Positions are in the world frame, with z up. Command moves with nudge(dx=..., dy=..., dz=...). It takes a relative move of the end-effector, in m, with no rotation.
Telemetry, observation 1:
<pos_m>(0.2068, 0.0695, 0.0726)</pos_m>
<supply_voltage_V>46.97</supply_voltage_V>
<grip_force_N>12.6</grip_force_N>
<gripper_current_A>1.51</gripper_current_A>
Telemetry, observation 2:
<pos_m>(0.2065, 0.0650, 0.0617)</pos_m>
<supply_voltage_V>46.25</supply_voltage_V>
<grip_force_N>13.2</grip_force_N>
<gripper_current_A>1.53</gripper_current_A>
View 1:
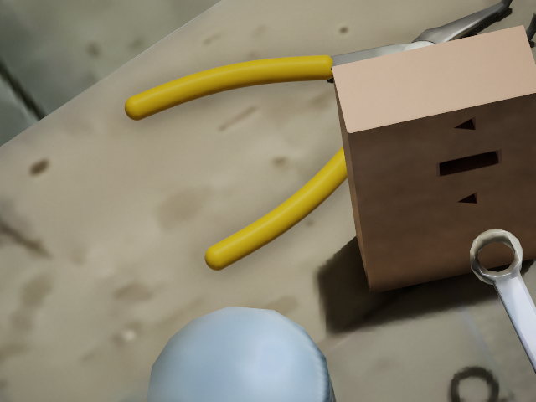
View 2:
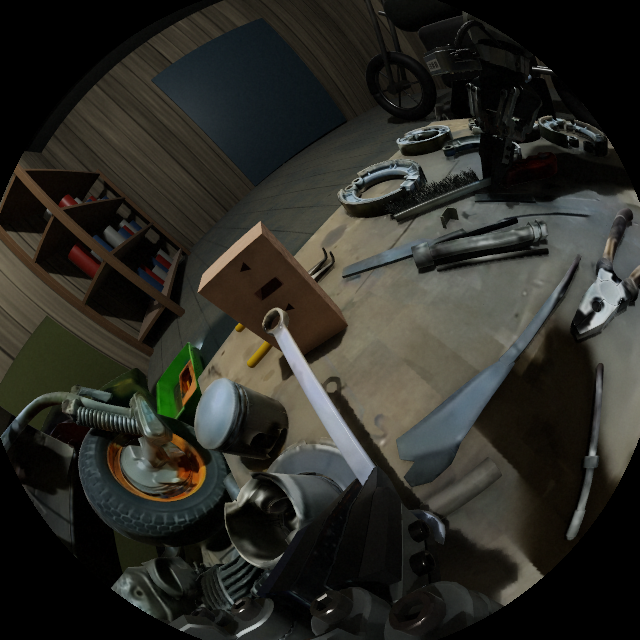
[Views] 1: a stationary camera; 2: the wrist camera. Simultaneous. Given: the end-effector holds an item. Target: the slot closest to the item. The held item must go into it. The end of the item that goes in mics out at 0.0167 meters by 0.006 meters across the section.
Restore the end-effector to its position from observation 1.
nudge(dx=0.0003, dy=0.0045, dz=0.0109)
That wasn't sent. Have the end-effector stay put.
nudge(dx=0.0000, dy=0.0000, dz=0.0000)
